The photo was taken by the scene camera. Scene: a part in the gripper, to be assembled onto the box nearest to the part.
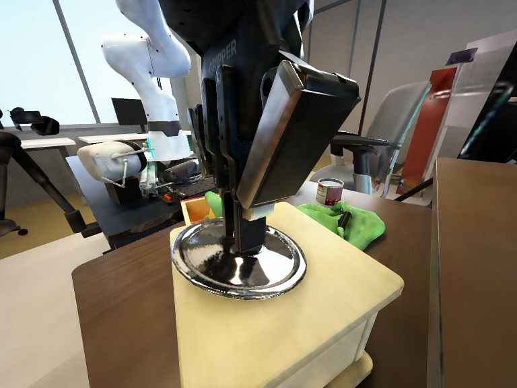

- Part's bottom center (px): (242, 247)
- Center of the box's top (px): (264, 250)
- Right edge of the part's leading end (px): (303, 255)
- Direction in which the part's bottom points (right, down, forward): [-0.18, 0.95, 0.25]
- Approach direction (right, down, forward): [0.02, 0.92, 0.39]
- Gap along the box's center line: 14.5 mm
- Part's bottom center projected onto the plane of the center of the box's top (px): (242, 261)
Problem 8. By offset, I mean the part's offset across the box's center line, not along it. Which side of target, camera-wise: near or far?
Near.
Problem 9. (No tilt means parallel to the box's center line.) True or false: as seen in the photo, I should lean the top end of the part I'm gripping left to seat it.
True
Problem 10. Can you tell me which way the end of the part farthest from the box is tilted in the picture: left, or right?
Right
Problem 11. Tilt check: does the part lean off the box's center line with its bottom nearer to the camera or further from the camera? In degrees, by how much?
8° nearer
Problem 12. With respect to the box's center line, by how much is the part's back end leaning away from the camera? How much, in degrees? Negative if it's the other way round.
8
